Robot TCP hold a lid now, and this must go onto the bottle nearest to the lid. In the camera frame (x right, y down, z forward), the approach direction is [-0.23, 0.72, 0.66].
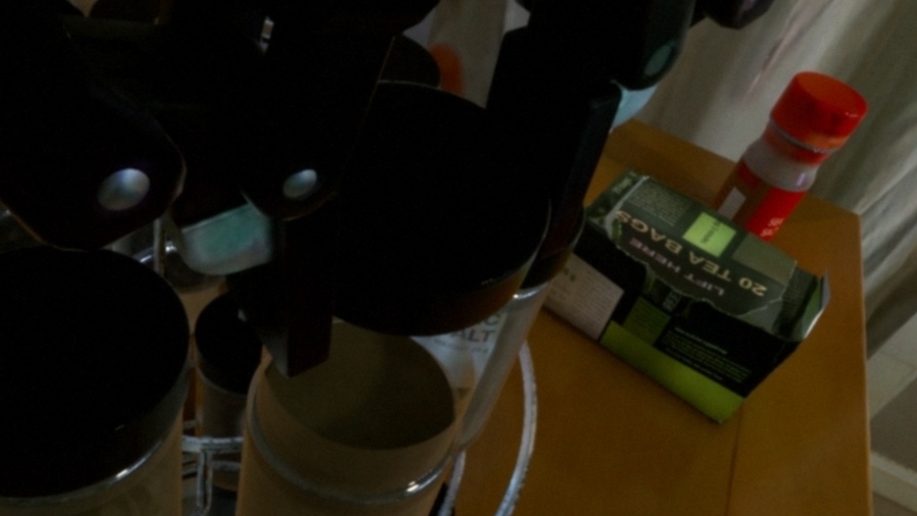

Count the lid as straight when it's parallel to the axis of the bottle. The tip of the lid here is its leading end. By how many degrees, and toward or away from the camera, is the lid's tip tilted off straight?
8 degrees, away from the camera.

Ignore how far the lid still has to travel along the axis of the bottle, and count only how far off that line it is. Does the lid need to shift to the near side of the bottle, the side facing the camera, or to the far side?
near

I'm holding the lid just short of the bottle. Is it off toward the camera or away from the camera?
It's off away from the camera.
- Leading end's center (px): (401,222)
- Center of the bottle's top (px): (361,393)
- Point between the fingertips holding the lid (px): (403,272)
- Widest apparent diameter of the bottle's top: 191 px
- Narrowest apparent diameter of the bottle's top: 158 px
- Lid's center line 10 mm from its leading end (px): (412,183)
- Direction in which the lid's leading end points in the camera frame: [-0.21, 0.62, 0.76]

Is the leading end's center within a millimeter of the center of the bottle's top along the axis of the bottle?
No
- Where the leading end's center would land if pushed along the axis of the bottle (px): (365,361)
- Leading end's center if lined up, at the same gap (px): (399,254)
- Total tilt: 8°
